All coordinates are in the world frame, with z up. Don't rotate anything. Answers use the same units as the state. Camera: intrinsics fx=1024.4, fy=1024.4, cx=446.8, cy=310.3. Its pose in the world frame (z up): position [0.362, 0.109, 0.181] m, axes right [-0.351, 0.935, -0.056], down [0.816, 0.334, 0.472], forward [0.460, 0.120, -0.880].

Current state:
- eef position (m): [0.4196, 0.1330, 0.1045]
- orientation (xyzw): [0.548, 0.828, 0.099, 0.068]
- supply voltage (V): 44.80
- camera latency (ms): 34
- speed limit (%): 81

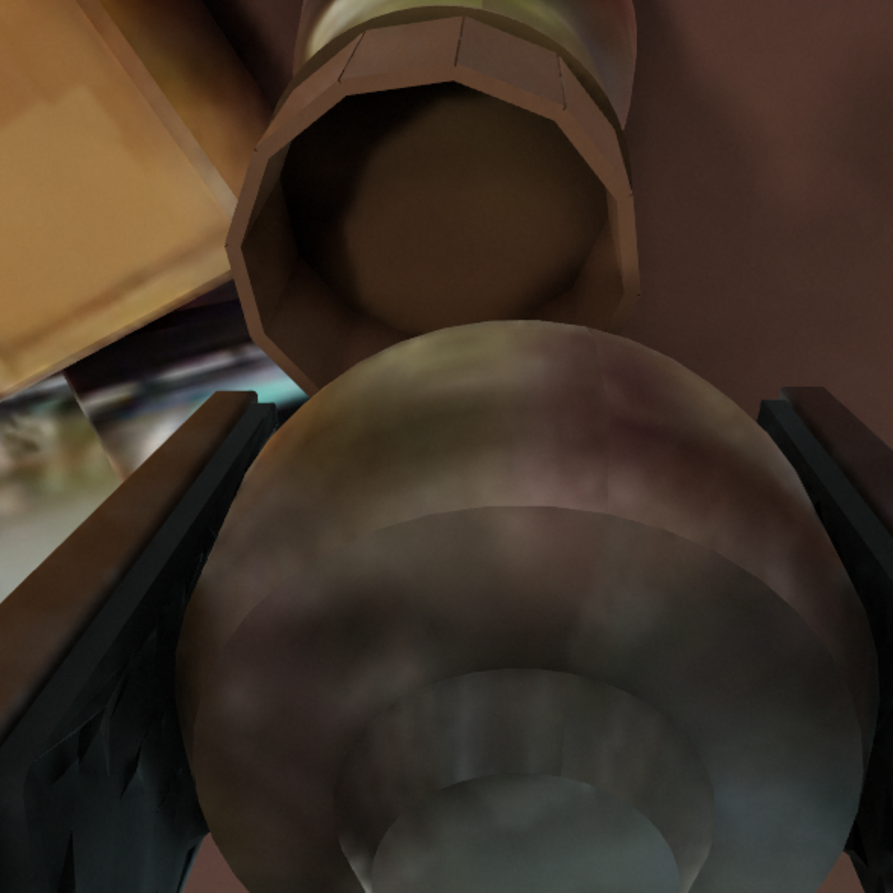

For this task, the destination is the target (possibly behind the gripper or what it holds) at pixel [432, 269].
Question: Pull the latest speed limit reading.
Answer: 81%

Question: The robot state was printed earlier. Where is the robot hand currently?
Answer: [0.4196, 0.1330, 0.1045]

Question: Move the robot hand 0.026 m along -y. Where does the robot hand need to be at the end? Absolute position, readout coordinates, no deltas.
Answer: [0.4196, 0.1070, 0.1045]

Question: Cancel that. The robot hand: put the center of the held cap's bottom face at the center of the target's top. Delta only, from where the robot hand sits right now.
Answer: [-0.0098, -0.0120, -0.0232]
